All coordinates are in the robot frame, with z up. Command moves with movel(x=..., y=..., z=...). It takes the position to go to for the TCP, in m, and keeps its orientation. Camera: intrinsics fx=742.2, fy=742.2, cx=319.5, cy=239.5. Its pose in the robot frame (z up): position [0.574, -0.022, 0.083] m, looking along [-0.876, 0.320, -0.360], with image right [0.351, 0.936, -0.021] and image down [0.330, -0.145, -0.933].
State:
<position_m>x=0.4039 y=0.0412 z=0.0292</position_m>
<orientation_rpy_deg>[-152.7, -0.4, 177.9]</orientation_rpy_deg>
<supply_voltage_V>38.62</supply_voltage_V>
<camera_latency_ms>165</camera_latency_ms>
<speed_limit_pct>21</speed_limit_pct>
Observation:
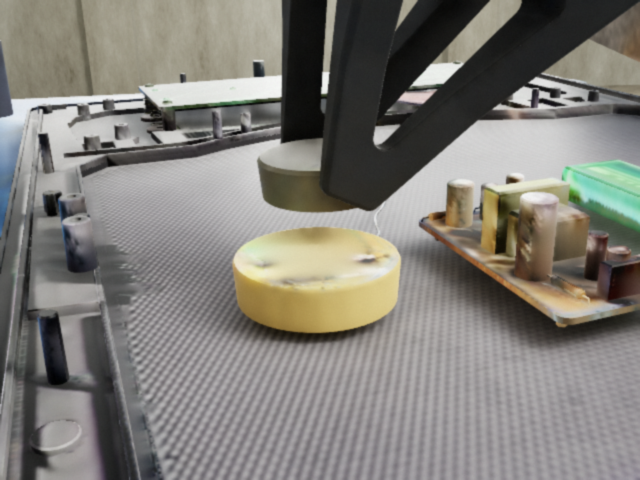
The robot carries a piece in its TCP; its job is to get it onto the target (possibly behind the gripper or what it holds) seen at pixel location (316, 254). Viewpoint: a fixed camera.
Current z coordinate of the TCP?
0.0292 m

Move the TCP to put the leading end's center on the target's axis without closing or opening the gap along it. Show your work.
Now at x=0.4039 y=0.0412 z=0.0292
Move by x=0.0188 y=-0.0091 z=0.0000
x: 0.4039 + 0.0188 = 0.4227
y: 0.0412 - 0.0091 = 0.0321
z: 0.0292 + 0.0000 = 0.0292
Answer: movel(x=0.4227, y=0.0321, z=0.0292)
